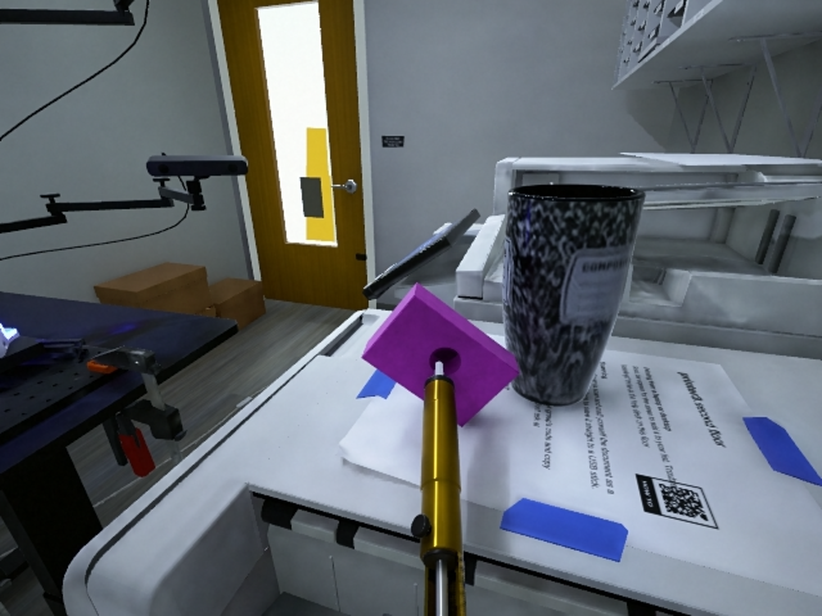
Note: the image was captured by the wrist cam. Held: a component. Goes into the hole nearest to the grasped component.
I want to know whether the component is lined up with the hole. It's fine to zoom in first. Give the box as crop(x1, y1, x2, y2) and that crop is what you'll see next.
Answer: crop(360, 300, 490, 430)
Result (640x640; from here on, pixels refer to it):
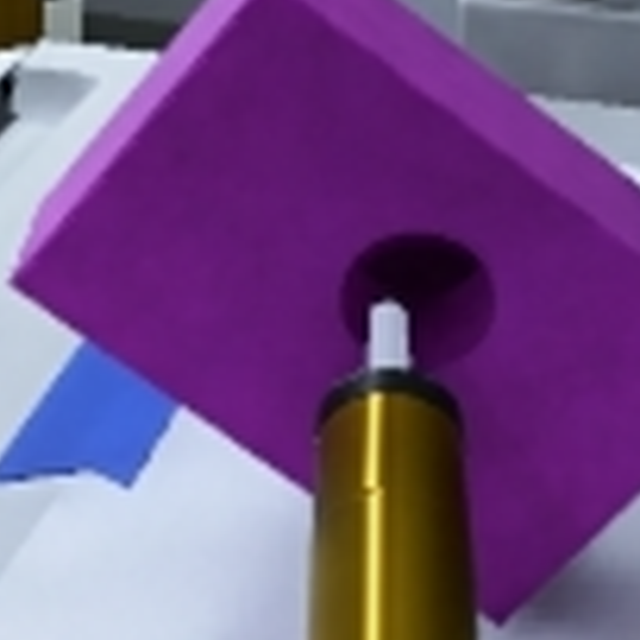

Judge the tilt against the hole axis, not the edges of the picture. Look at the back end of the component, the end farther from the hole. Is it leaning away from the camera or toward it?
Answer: Away

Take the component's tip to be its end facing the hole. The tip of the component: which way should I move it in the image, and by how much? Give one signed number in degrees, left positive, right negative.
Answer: -2°

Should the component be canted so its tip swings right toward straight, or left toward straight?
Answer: Right

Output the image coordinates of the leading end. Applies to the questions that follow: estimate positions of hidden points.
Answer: [387, 315]

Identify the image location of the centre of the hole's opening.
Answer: [417, 301]

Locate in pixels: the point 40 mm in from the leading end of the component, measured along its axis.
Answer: [390, 540]

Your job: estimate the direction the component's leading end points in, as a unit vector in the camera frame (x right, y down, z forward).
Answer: [0.05, -0.54, 0.84]

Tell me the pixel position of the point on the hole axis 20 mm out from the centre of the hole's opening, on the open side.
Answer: [416, 382]

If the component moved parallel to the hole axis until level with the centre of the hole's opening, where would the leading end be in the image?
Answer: [388, 304]
